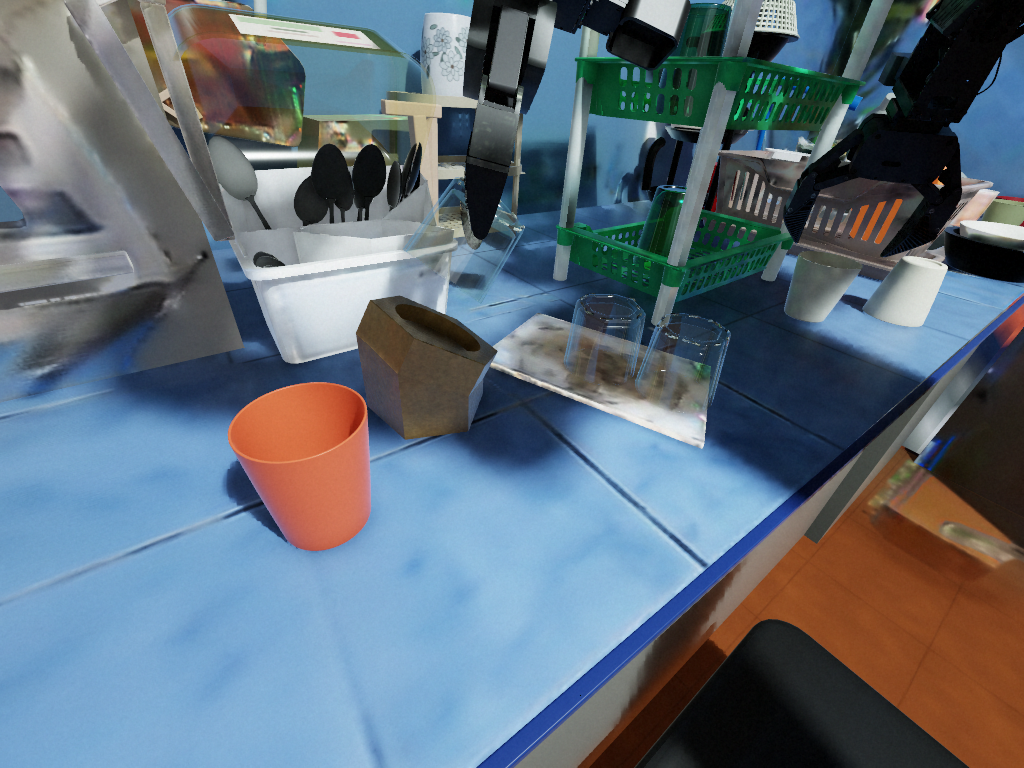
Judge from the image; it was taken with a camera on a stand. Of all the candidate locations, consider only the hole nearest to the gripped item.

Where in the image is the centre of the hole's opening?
(439, 327)

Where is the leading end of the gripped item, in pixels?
(443, 277)

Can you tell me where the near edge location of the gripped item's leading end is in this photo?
(443, 276)

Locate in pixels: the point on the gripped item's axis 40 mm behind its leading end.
(470, 235)

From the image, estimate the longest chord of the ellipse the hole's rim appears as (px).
95 px

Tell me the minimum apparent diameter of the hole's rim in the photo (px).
24 px

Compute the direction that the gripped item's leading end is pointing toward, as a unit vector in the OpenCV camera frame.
[-0.57, 0.82, 0.09]

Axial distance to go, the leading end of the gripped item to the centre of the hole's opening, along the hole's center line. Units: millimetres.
39.1 mm

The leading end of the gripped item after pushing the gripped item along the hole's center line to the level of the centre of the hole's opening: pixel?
(422, 319)

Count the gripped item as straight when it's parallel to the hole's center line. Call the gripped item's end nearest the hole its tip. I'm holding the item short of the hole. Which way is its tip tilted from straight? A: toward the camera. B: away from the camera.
A

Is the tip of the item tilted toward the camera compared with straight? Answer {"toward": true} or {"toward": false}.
{"toward": true}

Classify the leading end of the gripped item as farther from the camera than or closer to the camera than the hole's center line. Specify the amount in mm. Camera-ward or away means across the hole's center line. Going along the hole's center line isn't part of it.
Hard to tell from this view: somewhere between 9.0 mm closer and 5.0 mm farther. A closer look or another angle would help.

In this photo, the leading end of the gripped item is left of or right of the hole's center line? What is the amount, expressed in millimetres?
Left, 14.7 mm

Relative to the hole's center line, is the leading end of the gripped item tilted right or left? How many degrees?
Left, 7.4 degrees

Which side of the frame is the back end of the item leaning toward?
Right
